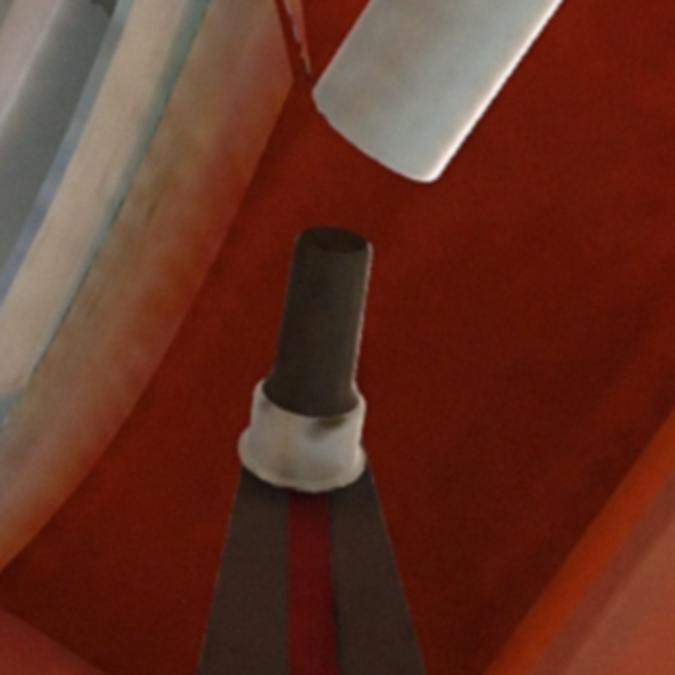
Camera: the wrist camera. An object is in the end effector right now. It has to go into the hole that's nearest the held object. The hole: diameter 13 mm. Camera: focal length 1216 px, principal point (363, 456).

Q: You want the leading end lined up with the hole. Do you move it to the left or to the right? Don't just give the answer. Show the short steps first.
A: Leading end at (334, 239), hole at (374, 135)
Gap along the axis ≈ 11.7 mm
Pushed straight in, it lands at (395, 147)
Its miss has a component of 24.4 px to the right
Scale that way ≈ 10.01 px/mm
Offset = 24.4 / 10.01 = 2.4 mm
=> left
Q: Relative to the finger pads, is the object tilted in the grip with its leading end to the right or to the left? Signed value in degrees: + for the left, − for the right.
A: -2
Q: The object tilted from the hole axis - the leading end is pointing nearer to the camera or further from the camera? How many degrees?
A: 5° nearer
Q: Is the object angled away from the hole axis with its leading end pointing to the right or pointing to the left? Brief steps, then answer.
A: Leading end at (334, 239)
20 mm back along its center line: (309, 402)
If it were straight, that would be at (240, 379)
The difference has a component of 70.4 px to the right
At about 8.84 px/mm, that's 70.4 / 8.84 = 8.0 mm
Its rear end leans asin(8.0 / 20) = 24° that way, so its leading end points to the left
=> left
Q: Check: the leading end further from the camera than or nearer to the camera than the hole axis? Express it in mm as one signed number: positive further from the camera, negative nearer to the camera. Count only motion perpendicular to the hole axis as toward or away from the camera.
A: 0.7
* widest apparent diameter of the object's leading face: 79 px
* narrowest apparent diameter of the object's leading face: 30 px
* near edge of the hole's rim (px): (364, 149)
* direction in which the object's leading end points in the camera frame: [0.15, -0.84, -0.53]
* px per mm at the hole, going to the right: 10.1
